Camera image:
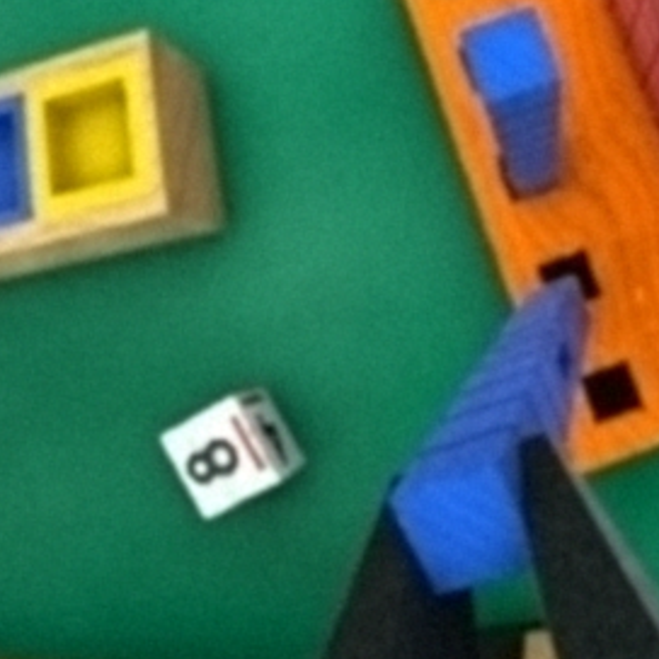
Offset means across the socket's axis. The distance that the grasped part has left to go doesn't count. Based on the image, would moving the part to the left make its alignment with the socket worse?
Yes

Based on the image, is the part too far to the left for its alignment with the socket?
Yes

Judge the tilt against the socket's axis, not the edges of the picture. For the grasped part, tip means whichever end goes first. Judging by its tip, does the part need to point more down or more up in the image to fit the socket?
down

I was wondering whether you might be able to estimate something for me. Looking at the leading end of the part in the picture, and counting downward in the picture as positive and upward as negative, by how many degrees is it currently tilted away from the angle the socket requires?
-11°

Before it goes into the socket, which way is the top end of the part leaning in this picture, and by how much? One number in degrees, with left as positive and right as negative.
5°

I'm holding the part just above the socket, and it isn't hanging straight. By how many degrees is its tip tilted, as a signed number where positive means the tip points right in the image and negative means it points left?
5°

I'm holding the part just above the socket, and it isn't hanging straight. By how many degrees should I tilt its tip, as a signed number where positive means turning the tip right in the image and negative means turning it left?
-5°

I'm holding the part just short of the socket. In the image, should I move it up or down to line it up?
up

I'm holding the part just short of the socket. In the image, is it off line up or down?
down

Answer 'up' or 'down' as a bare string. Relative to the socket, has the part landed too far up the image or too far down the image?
down
